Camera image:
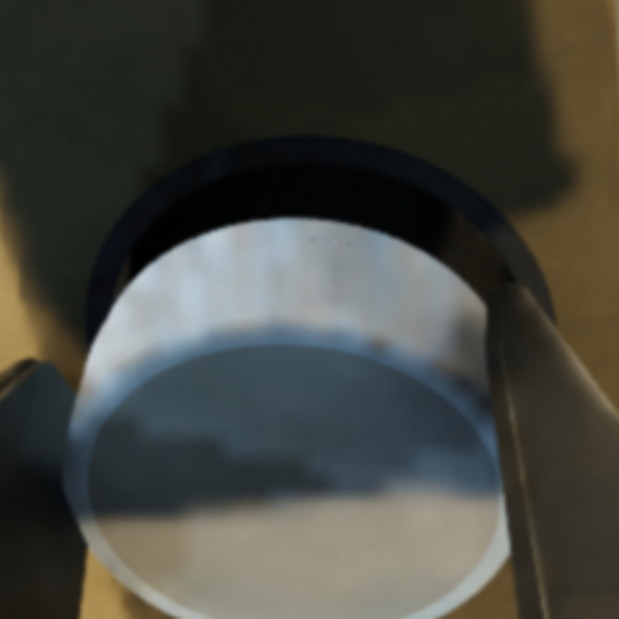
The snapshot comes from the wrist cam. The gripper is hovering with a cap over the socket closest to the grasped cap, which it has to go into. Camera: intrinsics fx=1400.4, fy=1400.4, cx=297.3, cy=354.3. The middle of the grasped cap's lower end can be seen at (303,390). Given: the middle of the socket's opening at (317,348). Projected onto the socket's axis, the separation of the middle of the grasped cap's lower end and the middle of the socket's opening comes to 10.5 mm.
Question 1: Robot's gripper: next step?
Tilt the cap's back end 3° left and 4° to the near side, pivoting on its leading end. Move the cap 2.6 mm to the far side. Then guide it straight in.
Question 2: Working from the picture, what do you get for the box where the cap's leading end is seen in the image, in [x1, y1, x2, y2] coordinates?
[97, 219, 512, 531]
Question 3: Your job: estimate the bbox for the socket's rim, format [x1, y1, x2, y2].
[111, 162, 529, 505]
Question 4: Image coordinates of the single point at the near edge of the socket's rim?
(348,164)
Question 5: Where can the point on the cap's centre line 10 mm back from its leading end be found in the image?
(295,466)
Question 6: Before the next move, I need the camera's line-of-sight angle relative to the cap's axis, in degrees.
42
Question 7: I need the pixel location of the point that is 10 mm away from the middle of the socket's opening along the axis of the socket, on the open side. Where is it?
(307,410)
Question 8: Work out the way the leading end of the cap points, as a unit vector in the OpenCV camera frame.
[0.07, -0.64, 0.76]
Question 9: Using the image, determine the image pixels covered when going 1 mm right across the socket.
10.1
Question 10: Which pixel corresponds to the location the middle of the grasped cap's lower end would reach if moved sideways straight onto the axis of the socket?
(307,413)
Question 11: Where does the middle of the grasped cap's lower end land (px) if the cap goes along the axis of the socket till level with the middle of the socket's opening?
(314,325)
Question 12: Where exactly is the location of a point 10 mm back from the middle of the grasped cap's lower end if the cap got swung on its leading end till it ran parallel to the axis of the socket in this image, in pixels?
(291,460)
